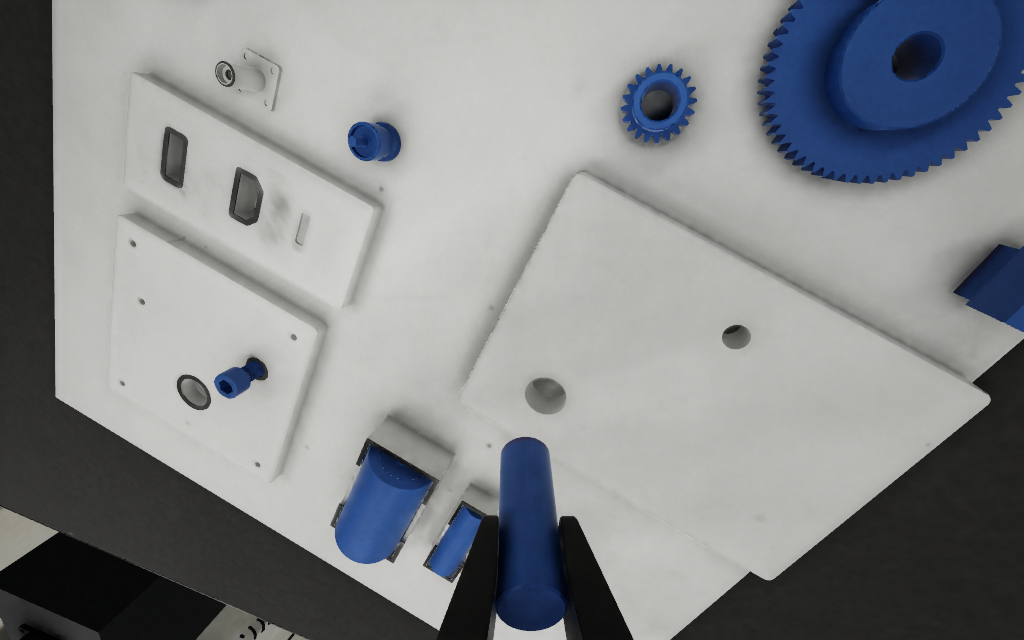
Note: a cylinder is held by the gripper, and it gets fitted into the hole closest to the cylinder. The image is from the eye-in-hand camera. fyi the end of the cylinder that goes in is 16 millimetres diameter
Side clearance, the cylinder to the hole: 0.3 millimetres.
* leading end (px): (525, 455)
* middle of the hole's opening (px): (545, 396)
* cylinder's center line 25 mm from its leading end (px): (528, 517)
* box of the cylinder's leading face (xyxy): [500, 435, 549, 474]
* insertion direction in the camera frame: [0.25, -0.35, 0.90]
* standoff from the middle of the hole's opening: 38.2 mm
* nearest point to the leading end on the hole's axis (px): (524, 455)
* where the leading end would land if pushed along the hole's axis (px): (545, 396)

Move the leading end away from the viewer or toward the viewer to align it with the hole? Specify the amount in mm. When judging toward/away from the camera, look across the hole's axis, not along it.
0.1 mm away

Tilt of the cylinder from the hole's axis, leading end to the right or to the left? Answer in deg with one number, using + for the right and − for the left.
-15
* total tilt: 15°
